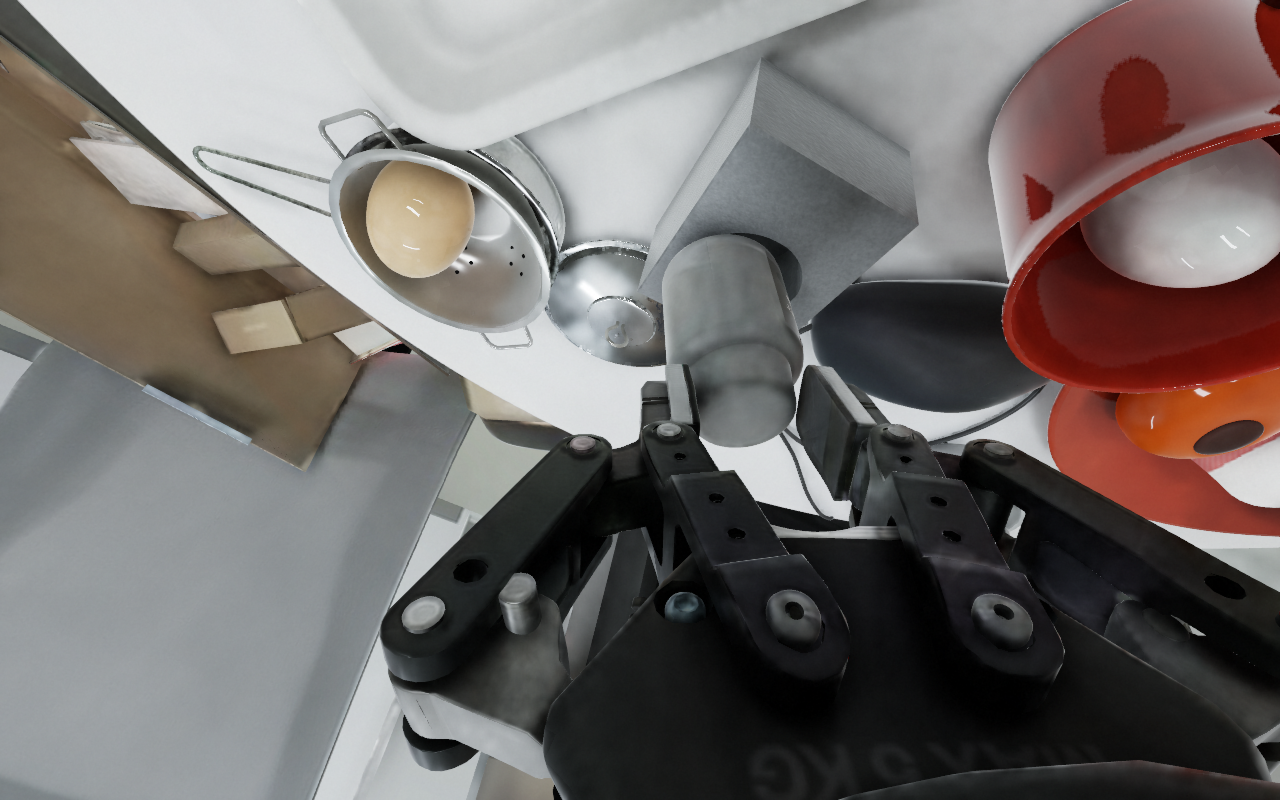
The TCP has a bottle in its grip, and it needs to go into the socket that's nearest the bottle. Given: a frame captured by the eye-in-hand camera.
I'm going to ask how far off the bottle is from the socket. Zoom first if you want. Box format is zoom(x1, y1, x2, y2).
zoom(480, 110, 900, 530)
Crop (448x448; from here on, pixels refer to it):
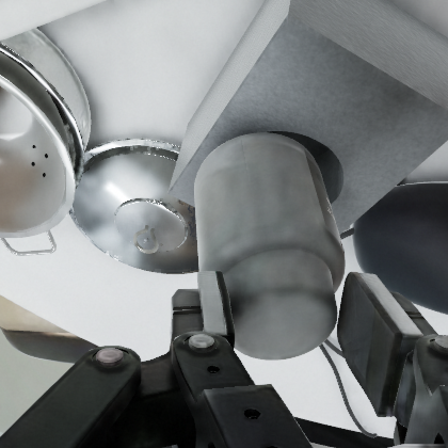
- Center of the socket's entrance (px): (278, 179)
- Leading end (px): (255, 183)
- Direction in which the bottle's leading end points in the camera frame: [0.00, -0.69, 0.73]
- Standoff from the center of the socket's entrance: 6 mm
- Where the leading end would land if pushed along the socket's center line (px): (257, 172)
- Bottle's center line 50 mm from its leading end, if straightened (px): (236, 293)

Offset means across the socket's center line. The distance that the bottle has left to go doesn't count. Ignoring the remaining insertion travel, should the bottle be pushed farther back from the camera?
Yes.

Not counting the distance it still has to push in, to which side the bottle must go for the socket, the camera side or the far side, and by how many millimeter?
To the far side, 2 mm.

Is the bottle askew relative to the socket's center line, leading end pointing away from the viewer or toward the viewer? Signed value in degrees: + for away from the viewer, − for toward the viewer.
11

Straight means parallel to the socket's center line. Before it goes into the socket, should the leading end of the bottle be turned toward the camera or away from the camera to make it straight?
toward

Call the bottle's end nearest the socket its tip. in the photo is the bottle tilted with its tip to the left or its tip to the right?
left

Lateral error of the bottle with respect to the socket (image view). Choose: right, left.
Left
